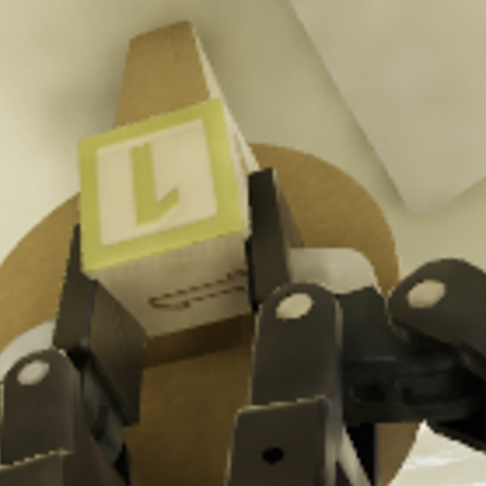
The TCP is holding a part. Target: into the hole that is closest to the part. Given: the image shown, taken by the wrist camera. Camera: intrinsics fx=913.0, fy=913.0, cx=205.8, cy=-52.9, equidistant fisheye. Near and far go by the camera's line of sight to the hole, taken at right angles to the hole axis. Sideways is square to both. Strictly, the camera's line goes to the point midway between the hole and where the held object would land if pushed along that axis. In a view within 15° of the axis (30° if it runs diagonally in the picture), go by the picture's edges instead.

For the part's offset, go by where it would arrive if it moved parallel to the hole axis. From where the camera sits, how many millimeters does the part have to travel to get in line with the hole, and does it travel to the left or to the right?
12.7 mm, to the left
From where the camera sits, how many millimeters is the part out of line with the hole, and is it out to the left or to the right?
12.7 mm, to the right
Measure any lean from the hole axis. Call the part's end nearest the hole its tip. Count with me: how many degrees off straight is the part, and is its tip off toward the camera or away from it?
11 degrees, away from the camera.
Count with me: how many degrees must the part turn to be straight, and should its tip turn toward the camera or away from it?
11 degrees, toward the camera.
